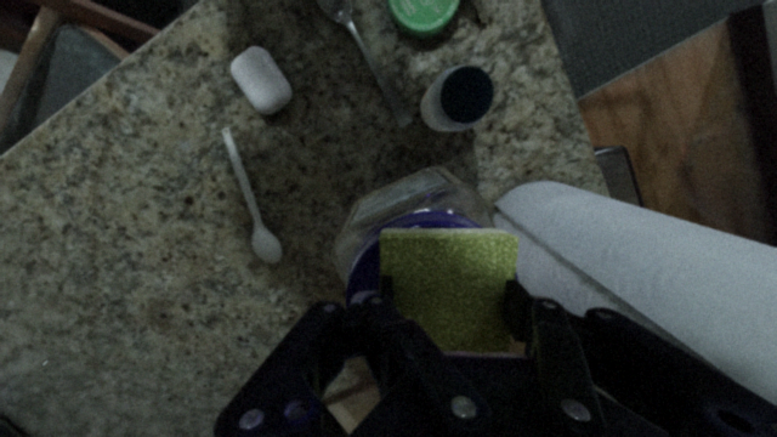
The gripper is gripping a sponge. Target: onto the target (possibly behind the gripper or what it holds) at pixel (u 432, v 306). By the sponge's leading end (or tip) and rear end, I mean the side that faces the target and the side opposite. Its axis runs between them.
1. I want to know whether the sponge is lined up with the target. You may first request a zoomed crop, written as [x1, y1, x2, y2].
[210, 67, 580, 437]
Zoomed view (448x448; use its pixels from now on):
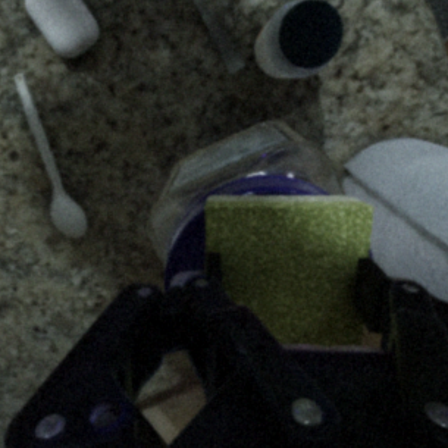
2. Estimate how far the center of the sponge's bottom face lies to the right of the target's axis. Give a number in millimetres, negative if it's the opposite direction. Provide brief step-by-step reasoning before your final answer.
Leading end at (275, 305), target at (269, 289)
Gap along the axis ≈ 12.8 mm
Pushed straight on, it lands at (272, 290)
Its miss has a component of 2.1 px to the right
Scale that way ≈ 1.87 px/mm
Offset = 2.1 / 1.87 = 1.1 mm
Final answer: 1.1
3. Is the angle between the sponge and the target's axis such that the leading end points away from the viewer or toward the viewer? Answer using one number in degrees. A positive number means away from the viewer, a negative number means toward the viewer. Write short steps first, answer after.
If it were straight, the sponge would be seen about 37° from end-on
It's seen about 32° from end-on
Its rear end leans 37 - 32 = 5° toward the viewer, so its leading end points away from the viewer
Final answer: 5
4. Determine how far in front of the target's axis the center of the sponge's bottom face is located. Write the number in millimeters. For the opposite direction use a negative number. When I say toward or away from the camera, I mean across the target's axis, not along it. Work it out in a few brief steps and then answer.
Leading end at (275, 305), target at (269, 289)
Gap along the axis ≈ 12.8 mm
Pushed straight on, it lands at (272, 290)
Its miss has a component of 1.4 px away from the viewer
Scale that way ≈ 1.61 px/mm
Offset = 1.4 / 1.61 = 0.9 mm
Final answer: -0.9
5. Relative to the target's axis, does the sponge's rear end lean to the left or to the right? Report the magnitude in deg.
Right, 1°
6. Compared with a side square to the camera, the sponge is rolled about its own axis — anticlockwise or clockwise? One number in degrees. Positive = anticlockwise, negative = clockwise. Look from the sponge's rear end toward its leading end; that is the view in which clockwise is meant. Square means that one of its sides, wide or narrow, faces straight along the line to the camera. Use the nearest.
-16
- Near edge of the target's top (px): (246, 192)
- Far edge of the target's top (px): (289, 371)
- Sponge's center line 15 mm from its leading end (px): (280, 323)
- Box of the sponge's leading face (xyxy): [206, 194, 355, 403]
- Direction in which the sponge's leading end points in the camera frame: [0.01, -0.20, 0.98]
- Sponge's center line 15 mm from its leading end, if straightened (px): (280, 326)
